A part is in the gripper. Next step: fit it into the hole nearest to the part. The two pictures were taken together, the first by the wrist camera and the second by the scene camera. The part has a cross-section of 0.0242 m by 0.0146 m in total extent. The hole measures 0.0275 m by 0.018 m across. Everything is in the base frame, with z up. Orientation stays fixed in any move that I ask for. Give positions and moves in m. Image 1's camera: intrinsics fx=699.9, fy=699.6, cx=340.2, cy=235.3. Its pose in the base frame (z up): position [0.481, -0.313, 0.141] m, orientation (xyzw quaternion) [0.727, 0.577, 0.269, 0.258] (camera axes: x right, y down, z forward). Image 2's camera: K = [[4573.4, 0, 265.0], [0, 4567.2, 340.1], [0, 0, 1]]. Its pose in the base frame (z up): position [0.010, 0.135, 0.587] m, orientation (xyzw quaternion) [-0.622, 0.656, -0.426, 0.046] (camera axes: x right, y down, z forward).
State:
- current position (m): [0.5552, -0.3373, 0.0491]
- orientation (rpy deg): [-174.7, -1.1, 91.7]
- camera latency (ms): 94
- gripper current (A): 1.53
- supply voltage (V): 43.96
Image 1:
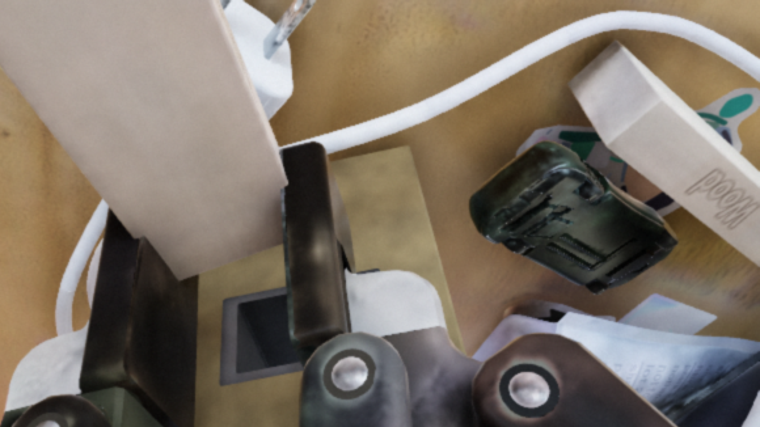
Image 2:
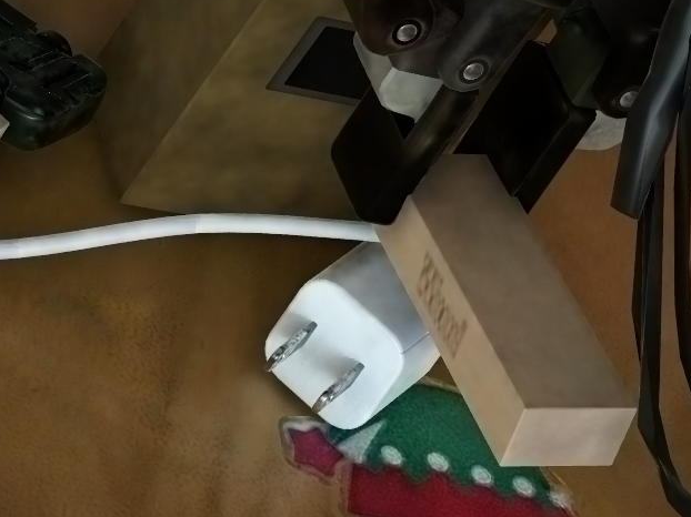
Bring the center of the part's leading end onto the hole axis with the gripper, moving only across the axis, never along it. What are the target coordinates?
[0.5552, -0.3320, 0.0471]
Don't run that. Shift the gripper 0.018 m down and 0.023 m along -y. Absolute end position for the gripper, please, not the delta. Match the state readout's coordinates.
[0.5552, -0.3603, 0.0311]
